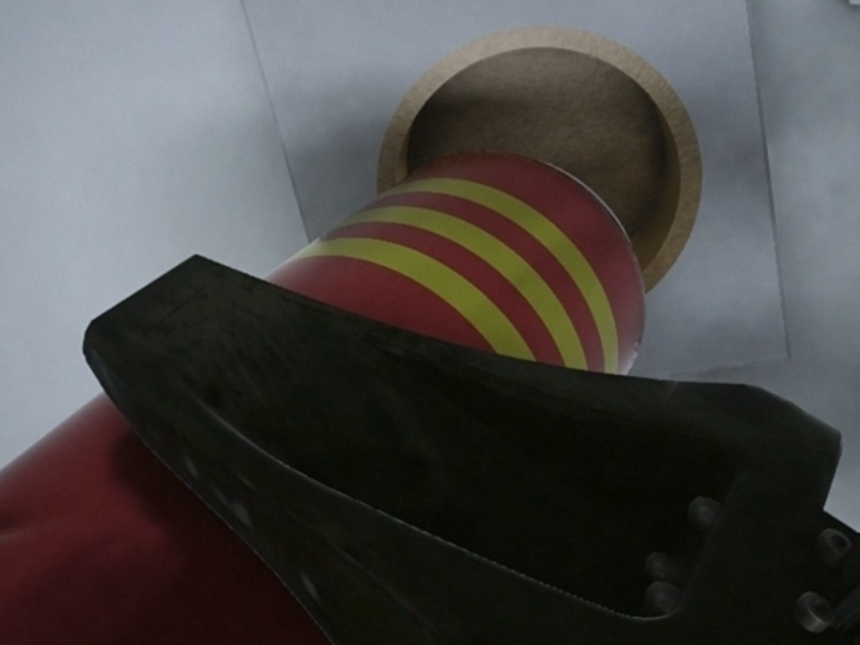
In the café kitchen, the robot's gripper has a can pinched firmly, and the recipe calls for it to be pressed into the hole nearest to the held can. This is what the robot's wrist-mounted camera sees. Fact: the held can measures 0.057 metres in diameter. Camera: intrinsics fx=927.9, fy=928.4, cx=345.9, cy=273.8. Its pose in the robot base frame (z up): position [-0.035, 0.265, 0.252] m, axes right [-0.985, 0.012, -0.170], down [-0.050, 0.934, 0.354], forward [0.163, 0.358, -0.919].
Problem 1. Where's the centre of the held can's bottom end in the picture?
[520, 268]
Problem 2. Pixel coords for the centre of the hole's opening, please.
[534, 189]
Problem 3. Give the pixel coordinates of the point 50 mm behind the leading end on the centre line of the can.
[393, 397]
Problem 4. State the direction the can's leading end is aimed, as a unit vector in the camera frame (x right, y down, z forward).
[0.55, -0.43, 0.71]
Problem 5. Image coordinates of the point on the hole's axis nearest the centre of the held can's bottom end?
[535, 206]
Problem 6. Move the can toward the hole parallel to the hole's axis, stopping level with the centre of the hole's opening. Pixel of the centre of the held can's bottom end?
[520, 248]
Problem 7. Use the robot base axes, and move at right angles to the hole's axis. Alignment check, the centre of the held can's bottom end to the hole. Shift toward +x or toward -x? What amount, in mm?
-x, 2 mm
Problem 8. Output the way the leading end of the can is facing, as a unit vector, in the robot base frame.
[-0.41, -0.14, -0.90]
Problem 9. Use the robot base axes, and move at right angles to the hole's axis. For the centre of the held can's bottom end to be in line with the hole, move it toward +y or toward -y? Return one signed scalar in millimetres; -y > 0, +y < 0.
13
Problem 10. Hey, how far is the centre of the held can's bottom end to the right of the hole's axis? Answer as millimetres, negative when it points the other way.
-3
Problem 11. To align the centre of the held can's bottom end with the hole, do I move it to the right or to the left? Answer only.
right
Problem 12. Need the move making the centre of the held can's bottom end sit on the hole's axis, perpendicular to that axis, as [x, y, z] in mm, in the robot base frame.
[-2.1, -13.3, 0.0]
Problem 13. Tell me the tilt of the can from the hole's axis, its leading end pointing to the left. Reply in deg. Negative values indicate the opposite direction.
-24.7
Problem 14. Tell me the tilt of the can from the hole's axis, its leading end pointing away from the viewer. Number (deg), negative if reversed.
-6.7
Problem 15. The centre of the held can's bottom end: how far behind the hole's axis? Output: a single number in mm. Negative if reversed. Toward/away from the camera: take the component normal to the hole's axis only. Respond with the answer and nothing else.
13
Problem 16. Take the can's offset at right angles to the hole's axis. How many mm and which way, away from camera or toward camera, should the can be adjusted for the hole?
13 mm toward the camera.
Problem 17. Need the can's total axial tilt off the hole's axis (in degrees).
25.6°
